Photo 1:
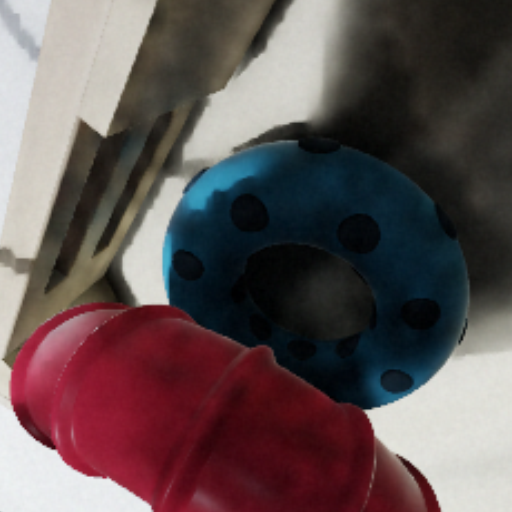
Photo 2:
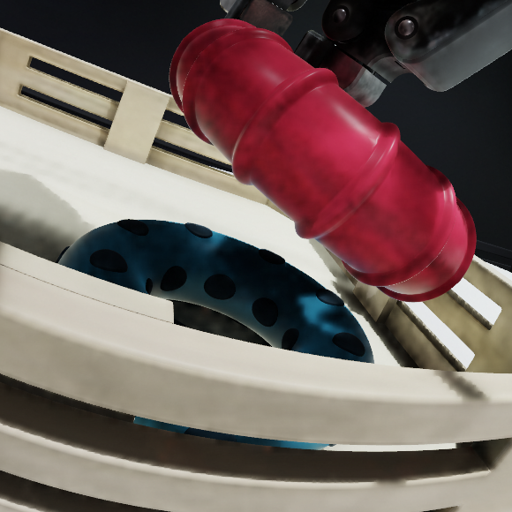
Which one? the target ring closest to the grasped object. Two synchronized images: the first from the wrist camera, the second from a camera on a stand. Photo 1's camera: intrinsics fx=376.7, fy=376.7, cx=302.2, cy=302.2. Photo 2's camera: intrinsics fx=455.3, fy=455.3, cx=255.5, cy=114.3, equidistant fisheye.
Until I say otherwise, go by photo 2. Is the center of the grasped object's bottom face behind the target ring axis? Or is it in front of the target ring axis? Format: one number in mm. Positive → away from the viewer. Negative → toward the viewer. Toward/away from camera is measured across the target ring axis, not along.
+3.6

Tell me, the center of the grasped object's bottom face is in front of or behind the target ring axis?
Behind

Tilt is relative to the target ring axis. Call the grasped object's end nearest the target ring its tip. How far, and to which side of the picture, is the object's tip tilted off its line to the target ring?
18° to the left

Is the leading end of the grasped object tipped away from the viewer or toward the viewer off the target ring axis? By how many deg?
Toward, 5°

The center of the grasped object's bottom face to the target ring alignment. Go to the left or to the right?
Left
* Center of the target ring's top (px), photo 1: [294, 328]
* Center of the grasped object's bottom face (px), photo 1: [260, 413]
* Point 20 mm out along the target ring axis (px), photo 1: [273, 379]
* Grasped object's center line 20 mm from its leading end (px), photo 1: [213, 491]
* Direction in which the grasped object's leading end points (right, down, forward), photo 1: [0.46, -0.71, 0.53]
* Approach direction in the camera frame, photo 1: [0.25, -0.60, 0.76]
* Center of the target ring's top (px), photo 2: [235, 281]
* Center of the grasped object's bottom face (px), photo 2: [287, 199]
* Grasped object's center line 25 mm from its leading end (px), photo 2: [347, 130]
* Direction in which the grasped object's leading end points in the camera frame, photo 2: [-0.66, 0.75, 0.02]
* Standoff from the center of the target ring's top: 26.9 mm
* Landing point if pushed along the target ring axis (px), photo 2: [250, 282]
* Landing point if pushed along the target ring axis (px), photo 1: [290, 340]

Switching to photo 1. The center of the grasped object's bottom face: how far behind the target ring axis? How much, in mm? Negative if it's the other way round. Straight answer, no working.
+5.3

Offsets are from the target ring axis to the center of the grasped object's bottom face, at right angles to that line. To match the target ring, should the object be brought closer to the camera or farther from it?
Closer

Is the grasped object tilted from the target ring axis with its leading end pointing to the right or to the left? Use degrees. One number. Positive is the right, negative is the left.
+8

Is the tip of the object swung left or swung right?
It's swung right.
